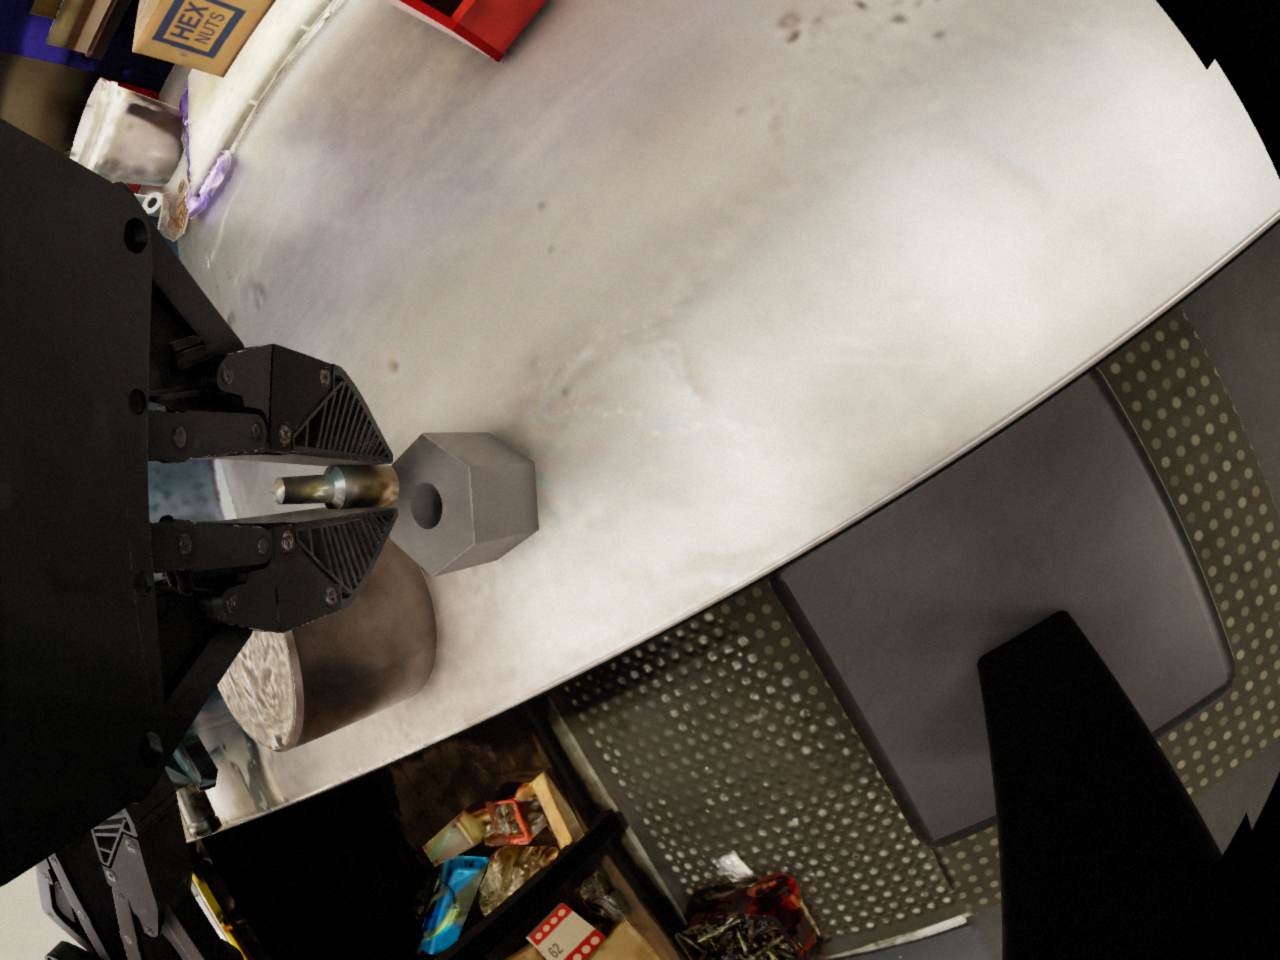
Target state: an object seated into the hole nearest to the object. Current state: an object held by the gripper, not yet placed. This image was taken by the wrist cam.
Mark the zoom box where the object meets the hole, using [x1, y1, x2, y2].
[240, 330, 500, 590]
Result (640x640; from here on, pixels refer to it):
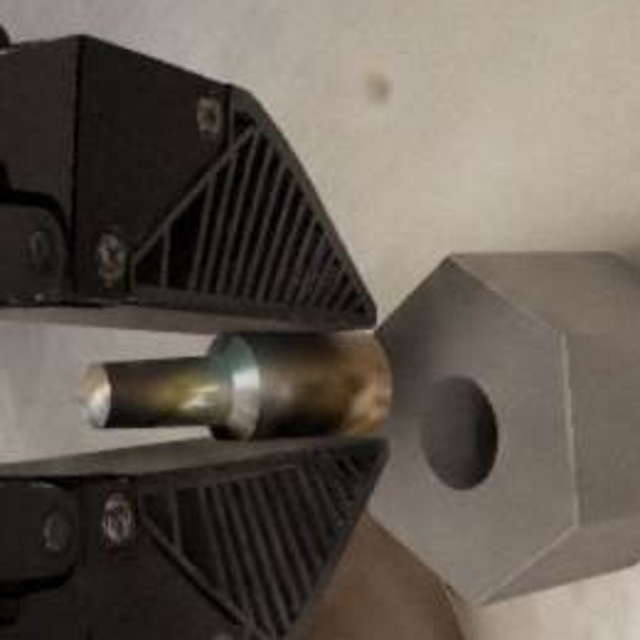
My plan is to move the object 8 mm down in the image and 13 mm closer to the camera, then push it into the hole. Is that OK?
No. Swing the object's back end 2 degrees down in the image, pivoting on its leading end. Then make that move, and guide it straight in.
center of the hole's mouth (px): [457, 432]
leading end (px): [358, 384]
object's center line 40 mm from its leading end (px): [107, 395]
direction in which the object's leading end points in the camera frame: [0.48, -0.03, 0.88]
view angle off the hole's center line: 47 degrees
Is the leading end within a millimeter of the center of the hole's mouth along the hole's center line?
no
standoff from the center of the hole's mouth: 6 mm
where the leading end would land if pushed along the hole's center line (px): [391, 381]
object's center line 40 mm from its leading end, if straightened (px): [112, 408]
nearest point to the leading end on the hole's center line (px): [424, 436]
